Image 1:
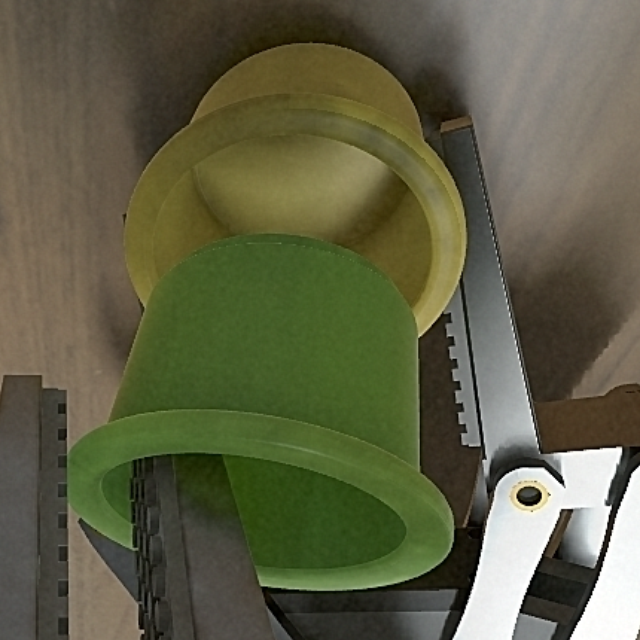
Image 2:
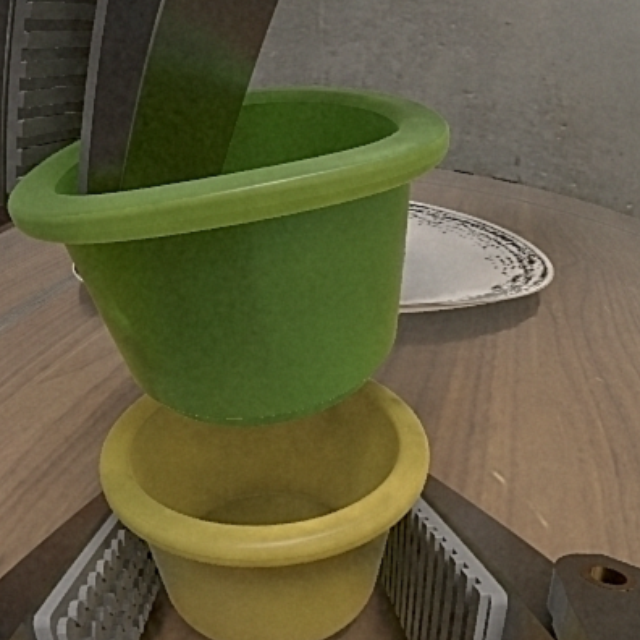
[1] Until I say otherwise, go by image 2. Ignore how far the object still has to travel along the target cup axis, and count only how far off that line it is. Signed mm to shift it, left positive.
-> 0.8 mm
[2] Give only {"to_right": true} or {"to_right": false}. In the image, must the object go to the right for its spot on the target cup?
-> {"to_right": false}
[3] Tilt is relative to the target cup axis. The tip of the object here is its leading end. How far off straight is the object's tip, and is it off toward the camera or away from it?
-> 12°, away from the camera
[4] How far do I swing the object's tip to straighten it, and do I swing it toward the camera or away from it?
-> 12°, toward the camera
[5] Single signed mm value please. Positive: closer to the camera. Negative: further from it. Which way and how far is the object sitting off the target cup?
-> -1.8
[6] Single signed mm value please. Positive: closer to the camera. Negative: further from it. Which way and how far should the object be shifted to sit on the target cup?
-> 1.8
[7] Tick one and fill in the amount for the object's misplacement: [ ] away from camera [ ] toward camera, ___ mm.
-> Away from camera, 1.8 mm
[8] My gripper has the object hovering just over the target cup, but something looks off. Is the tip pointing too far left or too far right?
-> Too far right.
